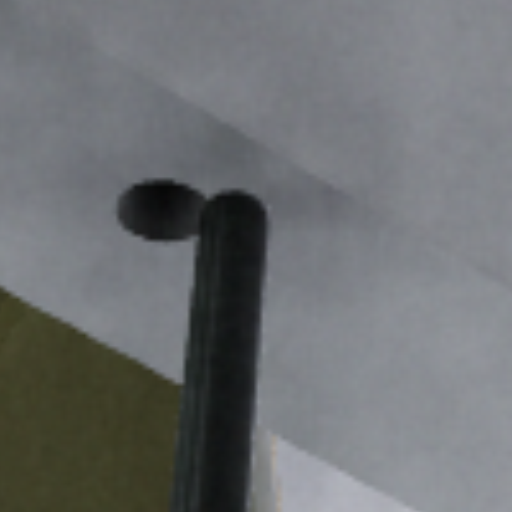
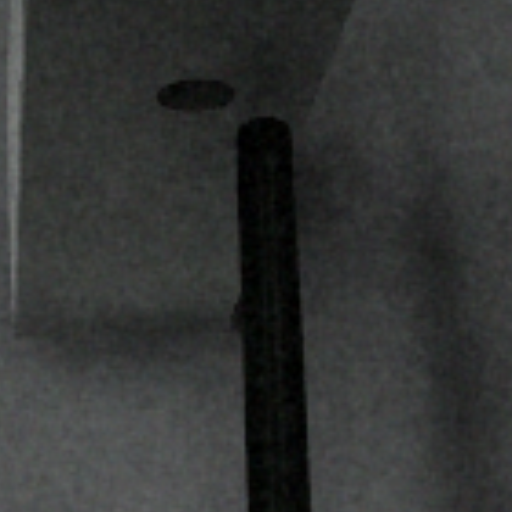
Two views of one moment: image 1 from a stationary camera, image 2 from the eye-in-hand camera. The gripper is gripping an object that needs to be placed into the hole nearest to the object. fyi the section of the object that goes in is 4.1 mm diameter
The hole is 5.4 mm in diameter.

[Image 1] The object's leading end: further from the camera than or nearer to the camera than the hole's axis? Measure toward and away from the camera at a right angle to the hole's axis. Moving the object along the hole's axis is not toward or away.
Nearer
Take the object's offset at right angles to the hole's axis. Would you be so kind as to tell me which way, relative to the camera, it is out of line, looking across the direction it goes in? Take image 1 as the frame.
Toward the camera
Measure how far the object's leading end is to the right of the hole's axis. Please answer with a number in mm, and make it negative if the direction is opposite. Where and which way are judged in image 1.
+4
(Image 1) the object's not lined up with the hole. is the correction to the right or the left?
to the left
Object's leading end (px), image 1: (236, 203)
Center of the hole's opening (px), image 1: (163, 211)
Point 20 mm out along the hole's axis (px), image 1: (139, 508)
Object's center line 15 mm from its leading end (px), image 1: (217, 424)
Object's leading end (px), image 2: (263, 122)
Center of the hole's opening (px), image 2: (196, 95)
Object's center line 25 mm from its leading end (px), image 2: (276, 440)
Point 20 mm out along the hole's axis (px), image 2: (207, 349)
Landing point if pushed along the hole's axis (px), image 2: (262, 104)
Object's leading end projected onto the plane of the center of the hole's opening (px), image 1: (238, 183)
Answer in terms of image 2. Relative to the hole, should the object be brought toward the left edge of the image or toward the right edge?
It should be brought toward the left edge.
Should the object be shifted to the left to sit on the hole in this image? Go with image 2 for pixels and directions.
Yes
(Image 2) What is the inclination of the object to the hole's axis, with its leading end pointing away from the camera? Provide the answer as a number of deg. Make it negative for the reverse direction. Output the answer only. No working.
+1
